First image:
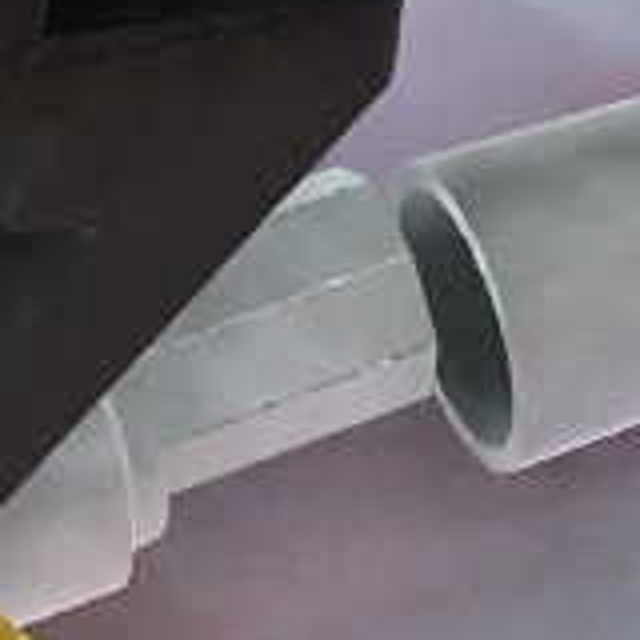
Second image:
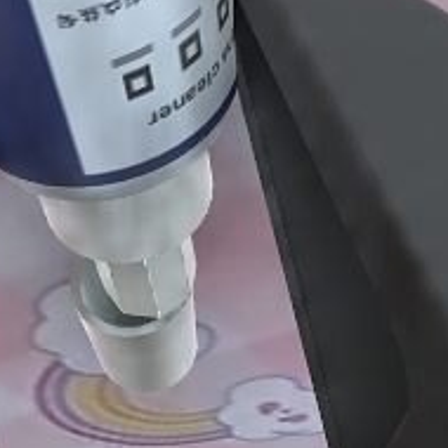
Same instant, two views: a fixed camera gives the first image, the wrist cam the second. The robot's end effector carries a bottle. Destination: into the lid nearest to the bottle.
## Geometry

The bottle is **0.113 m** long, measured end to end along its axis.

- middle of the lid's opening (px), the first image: (455, 318)
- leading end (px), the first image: (385, 280)
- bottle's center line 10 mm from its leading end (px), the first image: (224, 340)
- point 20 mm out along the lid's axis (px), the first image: (129, 426)
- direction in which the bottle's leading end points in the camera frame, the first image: [0.91, -0.33, 0.26]
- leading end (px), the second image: (150, 276)
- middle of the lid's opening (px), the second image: (130, 280)
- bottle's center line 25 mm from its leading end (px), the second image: (122, 172)
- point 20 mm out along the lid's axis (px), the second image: (110, 205)
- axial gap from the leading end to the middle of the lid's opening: 2.9 mm
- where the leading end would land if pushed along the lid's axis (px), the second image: (152, 286)
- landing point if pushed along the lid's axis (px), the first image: (431, 265)
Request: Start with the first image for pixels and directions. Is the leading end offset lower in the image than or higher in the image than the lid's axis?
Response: higher
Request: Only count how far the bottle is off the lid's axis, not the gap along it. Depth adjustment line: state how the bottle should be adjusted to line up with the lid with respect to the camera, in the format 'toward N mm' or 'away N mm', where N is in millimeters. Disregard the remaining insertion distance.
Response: toward 1.3 mm
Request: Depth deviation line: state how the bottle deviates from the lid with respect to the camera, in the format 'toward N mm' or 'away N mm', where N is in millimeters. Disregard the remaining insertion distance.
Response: away 1.3 mm
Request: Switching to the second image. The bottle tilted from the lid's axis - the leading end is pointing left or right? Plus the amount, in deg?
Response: 1 degree right
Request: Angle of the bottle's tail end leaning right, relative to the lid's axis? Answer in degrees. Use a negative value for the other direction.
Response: -1
